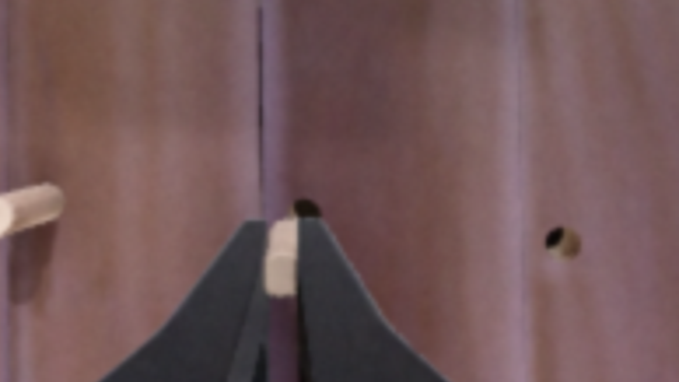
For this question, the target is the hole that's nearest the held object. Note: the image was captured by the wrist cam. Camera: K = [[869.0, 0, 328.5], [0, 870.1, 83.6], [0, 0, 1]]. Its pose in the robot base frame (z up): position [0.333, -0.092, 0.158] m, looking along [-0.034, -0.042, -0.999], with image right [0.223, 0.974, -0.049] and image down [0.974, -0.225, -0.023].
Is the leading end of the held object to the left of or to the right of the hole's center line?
Left

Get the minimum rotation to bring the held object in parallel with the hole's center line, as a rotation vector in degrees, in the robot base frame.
[4, -1, 0]
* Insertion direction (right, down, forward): [0.05, 0.02, 1.00]
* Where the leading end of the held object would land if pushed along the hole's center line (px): [288, 234]
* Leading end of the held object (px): [286, 236]

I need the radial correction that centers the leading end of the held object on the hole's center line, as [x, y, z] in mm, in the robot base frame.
[-2.2, 3.0, 0.0]

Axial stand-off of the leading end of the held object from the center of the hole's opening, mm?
Hard to tell from nearly end-on: probably 1 to 15 mm. A side view would settle it.
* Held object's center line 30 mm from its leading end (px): [281, 275]

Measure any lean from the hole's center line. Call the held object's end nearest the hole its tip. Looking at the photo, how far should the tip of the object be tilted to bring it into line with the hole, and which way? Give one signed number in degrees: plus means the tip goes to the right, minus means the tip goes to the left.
4°
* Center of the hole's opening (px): [304, 216]

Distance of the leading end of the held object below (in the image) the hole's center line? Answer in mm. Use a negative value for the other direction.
2.8

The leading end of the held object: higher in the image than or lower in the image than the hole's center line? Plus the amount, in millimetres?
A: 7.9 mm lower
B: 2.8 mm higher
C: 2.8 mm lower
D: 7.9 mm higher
C
